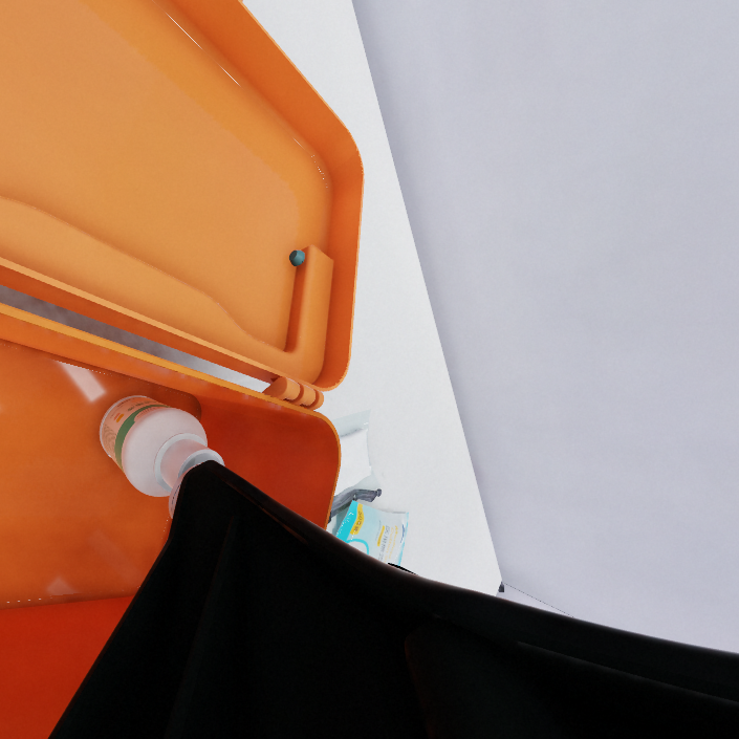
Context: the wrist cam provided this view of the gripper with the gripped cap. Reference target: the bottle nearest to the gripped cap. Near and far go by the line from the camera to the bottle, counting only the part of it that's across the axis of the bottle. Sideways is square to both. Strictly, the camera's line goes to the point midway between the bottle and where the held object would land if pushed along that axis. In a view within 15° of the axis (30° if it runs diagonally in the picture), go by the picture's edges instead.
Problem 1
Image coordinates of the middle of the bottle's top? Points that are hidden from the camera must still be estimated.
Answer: [202, 476]
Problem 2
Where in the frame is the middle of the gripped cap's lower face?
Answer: [201, 495]
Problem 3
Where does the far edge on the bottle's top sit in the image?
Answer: [219, 489]
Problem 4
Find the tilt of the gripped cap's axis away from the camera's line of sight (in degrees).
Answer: 38 degrees
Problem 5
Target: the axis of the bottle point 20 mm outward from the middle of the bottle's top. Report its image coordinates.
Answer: [228, 494]
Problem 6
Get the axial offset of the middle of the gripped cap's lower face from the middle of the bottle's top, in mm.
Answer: 5.3 mm
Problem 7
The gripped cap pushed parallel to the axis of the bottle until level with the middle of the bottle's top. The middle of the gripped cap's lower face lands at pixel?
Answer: [195, 490]
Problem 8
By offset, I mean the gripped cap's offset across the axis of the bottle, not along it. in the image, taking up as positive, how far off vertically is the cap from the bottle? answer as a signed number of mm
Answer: -6.1 mm
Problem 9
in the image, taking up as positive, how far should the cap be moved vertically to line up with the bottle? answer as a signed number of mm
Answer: +6.1 mm
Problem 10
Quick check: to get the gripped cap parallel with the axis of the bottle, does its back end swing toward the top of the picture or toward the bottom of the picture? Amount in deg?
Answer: Up, 5 degrees
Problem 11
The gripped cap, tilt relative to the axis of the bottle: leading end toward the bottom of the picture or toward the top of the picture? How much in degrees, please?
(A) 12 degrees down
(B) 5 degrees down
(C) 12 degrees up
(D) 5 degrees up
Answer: D
